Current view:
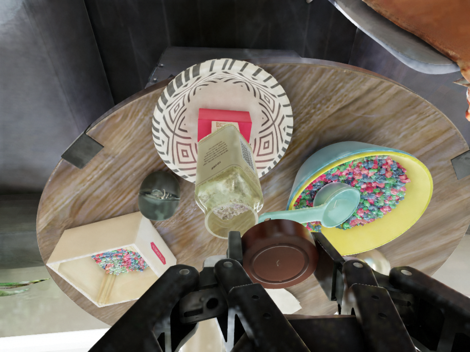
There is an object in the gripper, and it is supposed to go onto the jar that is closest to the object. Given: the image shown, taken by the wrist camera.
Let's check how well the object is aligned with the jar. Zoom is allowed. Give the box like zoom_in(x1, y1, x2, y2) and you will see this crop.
zoom_in(150, 100, 370, 320)
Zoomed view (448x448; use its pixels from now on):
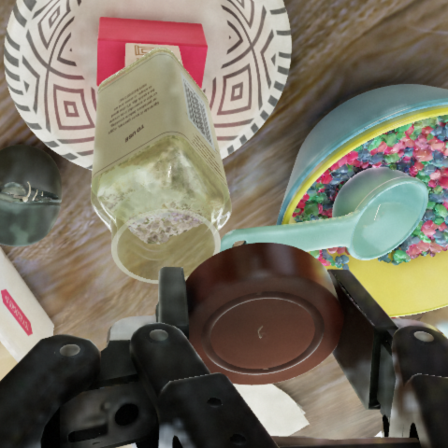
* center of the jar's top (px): [166, 248]
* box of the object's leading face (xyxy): [179, 242, 332, 350]
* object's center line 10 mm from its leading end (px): [261, 328]
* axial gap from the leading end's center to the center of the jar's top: 34 mm
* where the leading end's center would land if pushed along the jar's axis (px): [236, 218]
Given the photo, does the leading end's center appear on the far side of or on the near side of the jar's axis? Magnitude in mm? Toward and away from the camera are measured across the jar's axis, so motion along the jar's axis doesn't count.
near side, 10 mm
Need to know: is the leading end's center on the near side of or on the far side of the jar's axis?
near side
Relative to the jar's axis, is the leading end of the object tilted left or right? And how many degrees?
right, 2 degrees
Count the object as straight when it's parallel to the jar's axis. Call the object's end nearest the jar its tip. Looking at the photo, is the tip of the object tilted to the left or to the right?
To the right.
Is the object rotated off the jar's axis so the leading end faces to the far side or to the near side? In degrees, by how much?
far side, 5 degrees
